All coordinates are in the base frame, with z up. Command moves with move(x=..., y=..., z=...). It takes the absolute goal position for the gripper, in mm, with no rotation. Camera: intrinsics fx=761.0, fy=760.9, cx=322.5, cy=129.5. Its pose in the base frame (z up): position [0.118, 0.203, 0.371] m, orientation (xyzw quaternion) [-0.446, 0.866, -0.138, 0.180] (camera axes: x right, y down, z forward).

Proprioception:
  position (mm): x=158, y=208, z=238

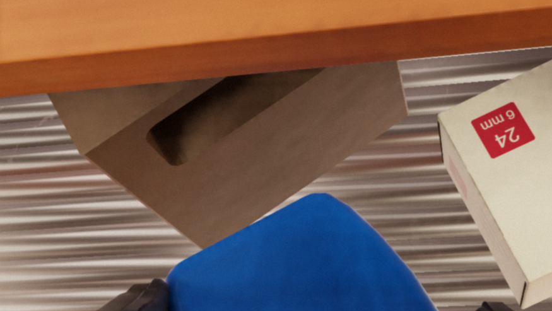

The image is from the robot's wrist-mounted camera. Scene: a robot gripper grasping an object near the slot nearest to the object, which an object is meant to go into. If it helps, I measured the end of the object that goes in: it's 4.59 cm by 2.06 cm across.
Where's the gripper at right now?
x=158, y=208, z=238
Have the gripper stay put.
move(x=158, y=208, z=238)
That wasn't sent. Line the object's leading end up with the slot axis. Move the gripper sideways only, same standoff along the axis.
move(x=158, y=192, z=230)
